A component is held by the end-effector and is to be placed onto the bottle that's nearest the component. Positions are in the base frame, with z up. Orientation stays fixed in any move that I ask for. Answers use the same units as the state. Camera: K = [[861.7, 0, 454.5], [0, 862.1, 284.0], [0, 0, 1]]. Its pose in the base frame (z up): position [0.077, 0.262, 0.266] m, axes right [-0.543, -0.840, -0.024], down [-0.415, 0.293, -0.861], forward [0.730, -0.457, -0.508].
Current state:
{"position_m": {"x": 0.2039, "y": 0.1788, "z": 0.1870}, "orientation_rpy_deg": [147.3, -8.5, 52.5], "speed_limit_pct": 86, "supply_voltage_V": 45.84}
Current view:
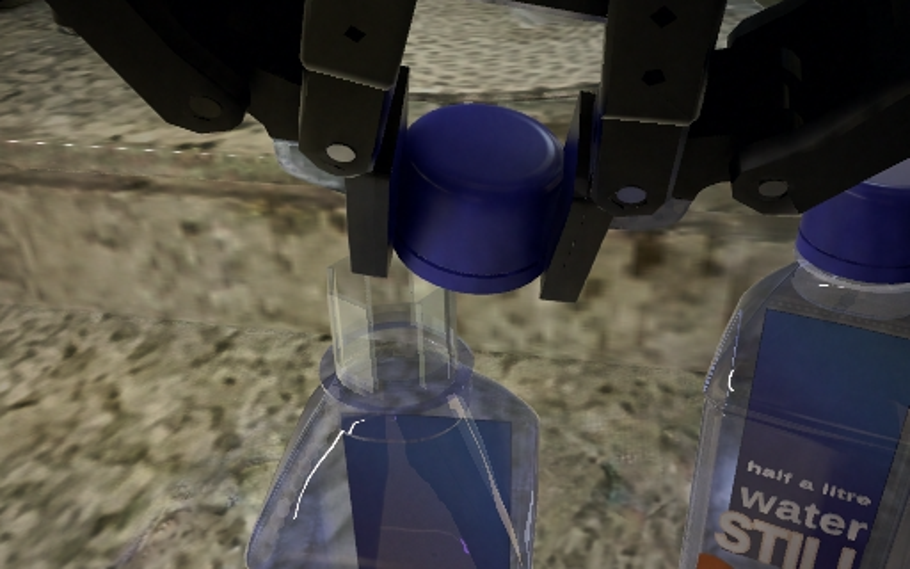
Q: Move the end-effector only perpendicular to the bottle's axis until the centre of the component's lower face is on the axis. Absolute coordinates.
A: {"x": 0.2083, "y": 0.1950, "z": 0.1870}

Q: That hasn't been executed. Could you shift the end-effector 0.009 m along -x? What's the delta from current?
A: {"x": -0.0090, "y": 0.0000, "z": 0.0000}
